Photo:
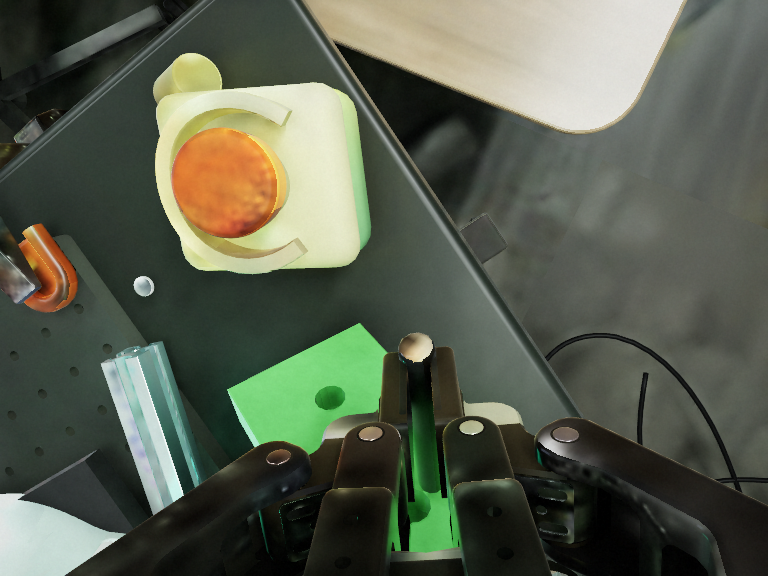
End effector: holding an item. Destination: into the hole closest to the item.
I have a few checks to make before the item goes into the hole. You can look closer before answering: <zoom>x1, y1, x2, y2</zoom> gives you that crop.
<zoom>360, 410, 510, 560</zoom>
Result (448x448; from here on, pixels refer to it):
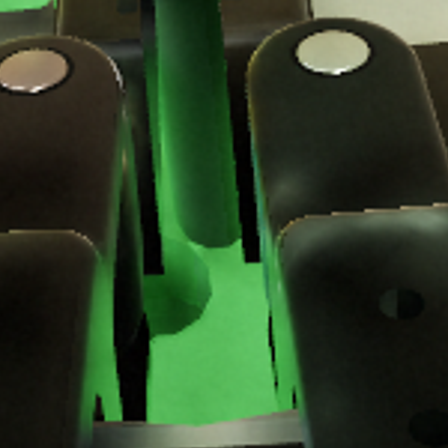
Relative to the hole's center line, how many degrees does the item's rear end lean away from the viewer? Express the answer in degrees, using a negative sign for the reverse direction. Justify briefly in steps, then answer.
If it were straight, the item would be seen about 33° from end-on
It's seen about 22° from end-on
Its rear end leans 33 - 22 = 11° toward the viewer, so its leading end points away from the viewer
=> -11
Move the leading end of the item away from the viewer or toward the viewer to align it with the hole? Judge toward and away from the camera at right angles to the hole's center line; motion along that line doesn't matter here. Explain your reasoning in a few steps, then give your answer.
Leading end at (214, 215), hole at (156, 285)
Gap along the axis ≈ 5.6 mm
Pushed straight in, it lands at (216, 241)
Its miss has a component of 37.2 px away from the viewer
Scale that way ≈ 7.33 px/mm
Offset = 37.2 / 7.33 = 5.1 mm
=> Toward
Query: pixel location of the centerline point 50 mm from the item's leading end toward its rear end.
(190, 22)
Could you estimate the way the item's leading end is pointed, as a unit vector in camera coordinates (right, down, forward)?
[0.11, 0.62, 0.77]
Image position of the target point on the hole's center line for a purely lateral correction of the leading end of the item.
(152, 260)
